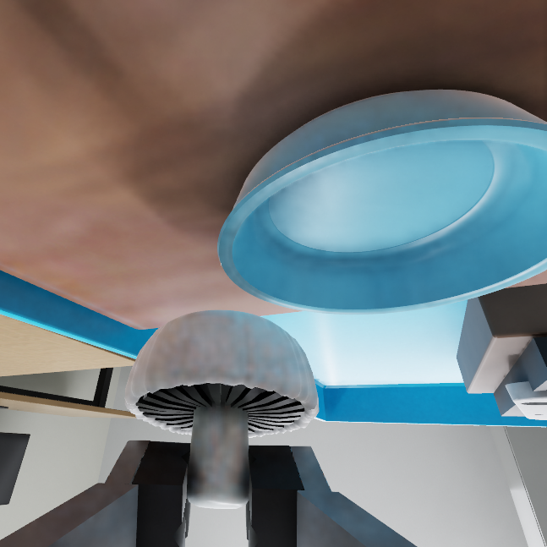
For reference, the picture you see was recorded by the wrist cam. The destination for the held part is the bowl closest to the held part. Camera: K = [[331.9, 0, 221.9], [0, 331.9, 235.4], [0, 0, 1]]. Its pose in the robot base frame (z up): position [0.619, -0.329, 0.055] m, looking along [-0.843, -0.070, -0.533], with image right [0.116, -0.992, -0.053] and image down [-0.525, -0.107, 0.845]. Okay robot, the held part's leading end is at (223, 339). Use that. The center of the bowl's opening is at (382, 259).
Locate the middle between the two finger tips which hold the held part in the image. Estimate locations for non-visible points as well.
(219, 471)

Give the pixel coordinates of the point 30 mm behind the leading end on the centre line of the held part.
(218, 472)

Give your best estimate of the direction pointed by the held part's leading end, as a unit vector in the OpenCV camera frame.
[0.04, -0.73, 0.68]

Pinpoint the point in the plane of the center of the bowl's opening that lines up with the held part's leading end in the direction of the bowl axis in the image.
(225, 299)

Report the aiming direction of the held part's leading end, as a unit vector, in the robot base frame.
[-0.19, -0.01, -0.98]

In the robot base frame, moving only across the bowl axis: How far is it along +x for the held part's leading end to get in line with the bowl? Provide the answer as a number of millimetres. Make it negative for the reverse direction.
32.0

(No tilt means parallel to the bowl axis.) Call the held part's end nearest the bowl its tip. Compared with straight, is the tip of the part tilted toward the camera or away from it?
The tip is tilted 11° away from the camera.

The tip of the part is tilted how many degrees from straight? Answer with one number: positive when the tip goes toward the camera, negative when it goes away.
-11°

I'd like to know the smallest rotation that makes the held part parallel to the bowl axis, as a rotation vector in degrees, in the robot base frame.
[0, -11, 0]

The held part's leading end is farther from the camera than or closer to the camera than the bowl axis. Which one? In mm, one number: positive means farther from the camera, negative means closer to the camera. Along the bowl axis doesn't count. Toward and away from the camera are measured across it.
20.7

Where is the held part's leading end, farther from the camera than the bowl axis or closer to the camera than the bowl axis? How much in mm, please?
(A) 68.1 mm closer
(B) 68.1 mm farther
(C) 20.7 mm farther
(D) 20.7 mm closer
C

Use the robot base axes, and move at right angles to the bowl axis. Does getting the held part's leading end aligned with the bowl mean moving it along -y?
Yes

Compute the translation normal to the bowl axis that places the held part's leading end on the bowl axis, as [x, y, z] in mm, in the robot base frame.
[32.0, -30.8, 0.0]

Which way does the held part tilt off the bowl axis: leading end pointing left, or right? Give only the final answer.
Left

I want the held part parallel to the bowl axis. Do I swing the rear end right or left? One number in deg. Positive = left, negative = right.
3
